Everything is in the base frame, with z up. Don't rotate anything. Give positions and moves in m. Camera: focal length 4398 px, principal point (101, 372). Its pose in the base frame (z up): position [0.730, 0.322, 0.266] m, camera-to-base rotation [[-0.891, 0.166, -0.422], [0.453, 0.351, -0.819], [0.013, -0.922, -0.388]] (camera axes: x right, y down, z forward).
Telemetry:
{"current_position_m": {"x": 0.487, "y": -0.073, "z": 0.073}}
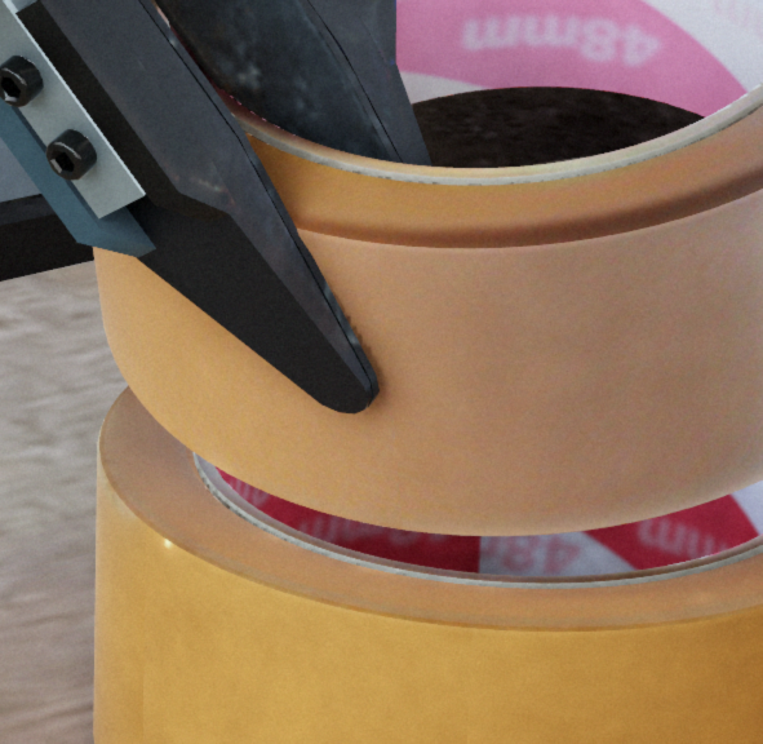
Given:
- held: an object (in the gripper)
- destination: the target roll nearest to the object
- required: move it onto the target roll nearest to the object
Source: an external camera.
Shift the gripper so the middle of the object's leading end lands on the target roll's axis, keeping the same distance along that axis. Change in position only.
{"x": 0.000, "y": 0.001, "z": 0.000}
